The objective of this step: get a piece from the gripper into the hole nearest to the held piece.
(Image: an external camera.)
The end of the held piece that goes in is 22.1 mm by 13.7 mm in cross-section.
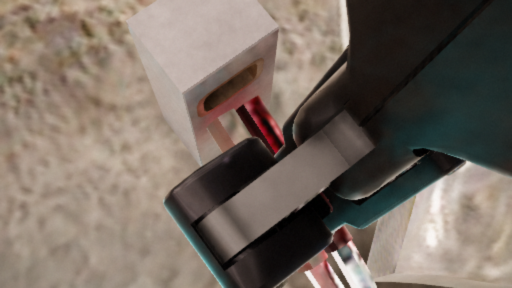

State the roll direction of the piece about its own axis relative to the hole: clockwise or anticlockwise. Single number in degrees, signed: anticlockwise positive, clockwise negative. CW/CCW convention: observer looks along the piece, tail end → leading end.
-18.3
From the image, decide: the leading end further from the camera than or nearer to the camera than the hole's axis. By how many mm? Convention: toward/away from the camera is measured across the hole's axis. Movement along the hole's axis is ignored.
further, 13 mm
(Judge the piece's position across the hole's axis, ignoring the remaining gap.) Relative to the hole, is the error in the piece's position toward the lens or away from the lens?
Away from the lens
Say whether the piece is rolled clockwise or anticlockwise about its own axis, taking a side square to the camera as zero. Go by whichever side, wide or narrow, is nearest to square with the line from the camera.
clockwise
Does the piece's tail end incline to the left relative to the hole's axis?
yes
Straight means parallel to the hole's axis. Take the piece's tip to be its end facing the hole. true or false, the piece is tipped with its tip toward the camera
true
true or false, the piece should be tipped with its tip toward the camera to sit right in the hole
false
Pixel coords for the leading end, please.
(232, 111)
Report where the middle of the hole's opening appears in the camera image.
(230, 88)
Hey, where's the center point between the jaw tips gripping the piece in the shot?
(292, 212)
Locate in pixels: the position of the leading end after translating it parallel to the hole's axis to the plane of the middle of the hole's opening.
(227, 105)
